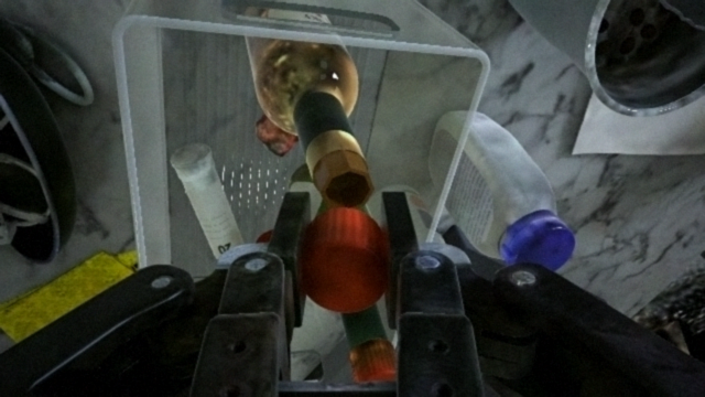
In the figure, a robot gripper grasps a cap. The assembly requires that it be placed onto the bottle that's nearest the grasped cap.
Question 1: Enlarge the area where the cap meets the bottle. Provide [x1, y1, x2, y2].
[200, 140, 420, 360]
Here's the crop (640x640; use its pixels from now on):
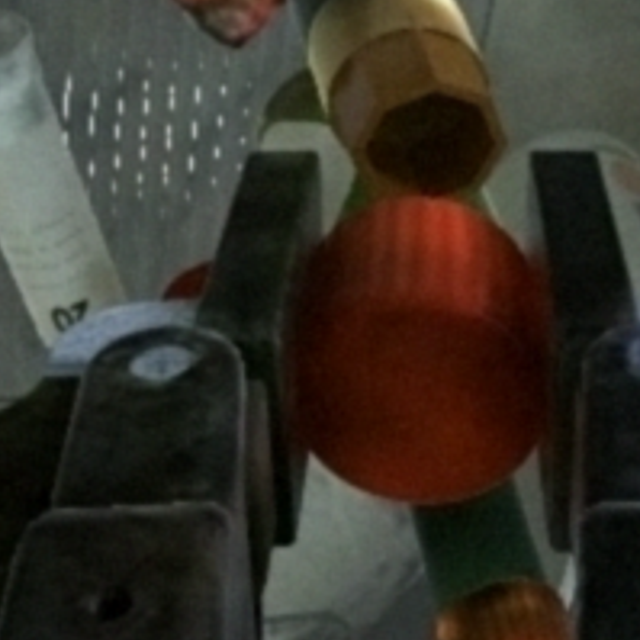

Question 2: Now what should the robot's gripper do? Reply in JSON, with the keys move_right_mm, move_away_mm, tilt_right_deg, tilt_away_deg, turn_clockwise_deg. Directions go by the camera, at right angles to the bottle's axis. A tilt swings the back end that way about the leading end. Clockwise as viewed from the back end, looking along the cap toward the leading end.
{"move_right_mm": 6.1, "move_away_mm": 4.4, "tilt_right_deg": 9, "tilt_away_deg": 13, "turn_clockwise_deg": 0}
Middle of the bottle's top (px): (429,149)
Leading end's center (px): (420,295)
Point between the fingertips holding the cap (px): (422,237)
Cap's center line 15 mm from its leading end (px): (421,383)
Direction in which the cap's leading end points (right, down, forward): [-0.02, -0.45, 0.89]
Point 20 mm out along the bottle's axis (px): (469,258)
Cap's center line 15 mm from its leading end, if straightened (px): (454,402)
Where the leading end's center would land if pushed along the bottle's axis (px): (369,138)
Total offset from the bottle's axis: 7 mm
